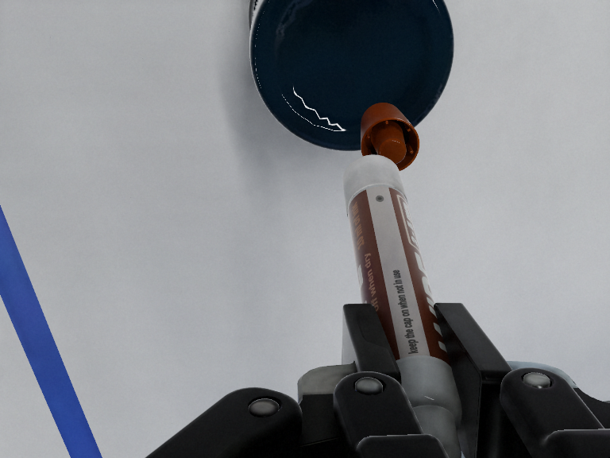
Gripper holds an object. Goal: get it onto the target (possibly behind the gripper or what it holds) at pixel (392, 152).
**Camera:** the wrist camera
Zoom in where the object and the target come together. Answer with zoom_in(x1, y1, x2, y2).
zoom_in(280, 80, 440, 240)
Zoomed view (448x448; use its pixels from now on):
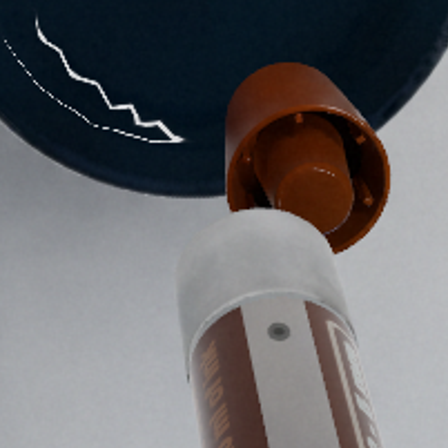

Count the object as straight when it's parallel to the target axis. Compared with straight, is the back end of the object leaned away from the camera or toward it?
Away from the camera

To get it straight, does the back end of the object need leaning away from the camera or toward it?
Toward the camera

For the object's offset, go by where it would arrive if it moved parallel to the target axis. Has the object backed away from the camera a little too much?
Yes

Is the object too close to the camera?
No.
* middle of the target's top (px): (315, 202)
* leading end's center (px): (254, 277)
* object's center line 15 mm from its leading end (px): (271, 356)
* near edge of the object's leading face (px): (232, 211)
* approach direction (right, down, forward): [-0.02, -0.45, 0.89]
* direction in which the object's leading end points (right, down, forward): [-0.04, -0.60, 0.80]
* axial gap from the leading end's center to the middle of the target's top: 5.9 mm
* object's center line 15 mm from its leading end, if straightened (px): (269, 334)
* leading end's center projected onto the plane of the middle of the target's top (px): (248, 256)
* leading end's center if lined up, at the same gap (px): (322, 221)
